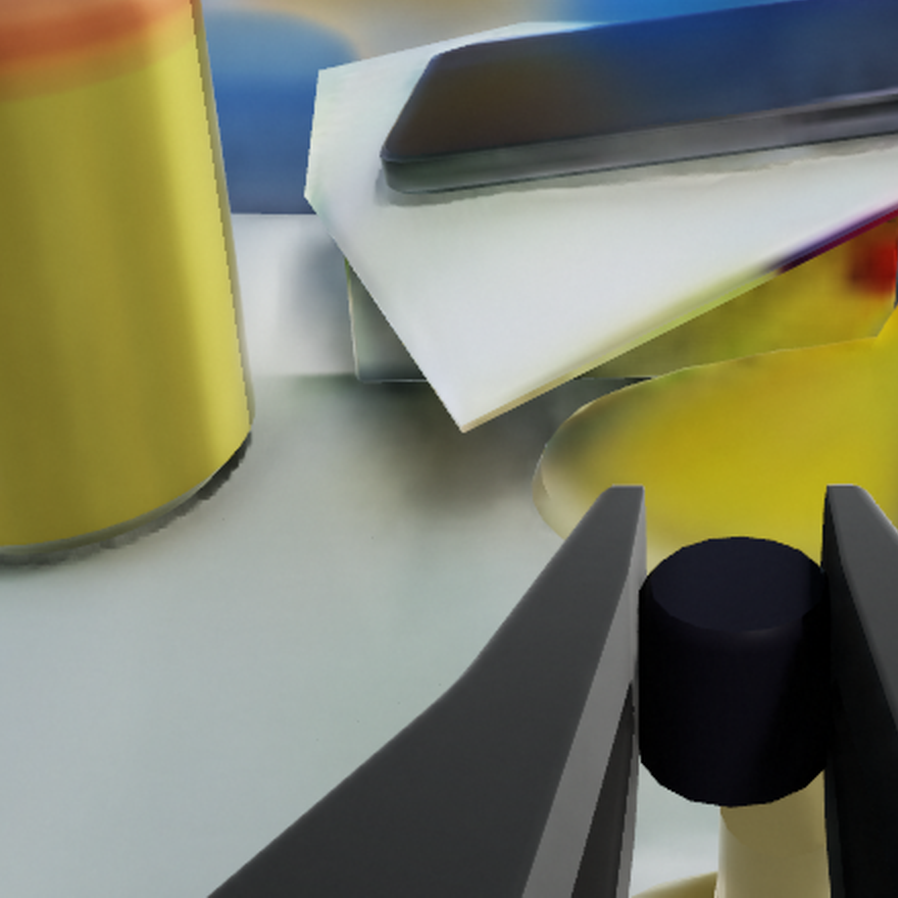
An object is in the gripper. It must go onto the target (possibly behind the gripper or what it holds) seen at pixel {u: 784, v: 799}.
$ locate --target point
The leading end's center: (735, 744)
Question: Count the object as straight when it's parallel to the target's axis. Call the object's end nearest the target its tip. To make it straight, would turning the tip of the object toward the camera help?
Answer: No
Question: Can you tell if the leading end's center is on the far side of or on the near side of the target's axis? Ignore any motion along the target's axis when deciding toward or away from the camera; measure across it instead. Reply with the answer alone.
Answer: near side
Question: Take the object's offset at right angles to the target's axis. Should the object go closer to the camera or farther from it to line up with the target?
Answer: Farther
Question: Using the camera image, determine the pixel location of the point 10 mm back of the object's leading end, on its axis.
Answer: (737, 628)
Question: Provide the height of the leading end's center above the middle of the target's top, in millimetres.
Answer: 16 mm
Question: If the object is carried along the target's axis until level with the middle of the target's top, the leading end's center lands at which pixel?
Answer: (732, 892)
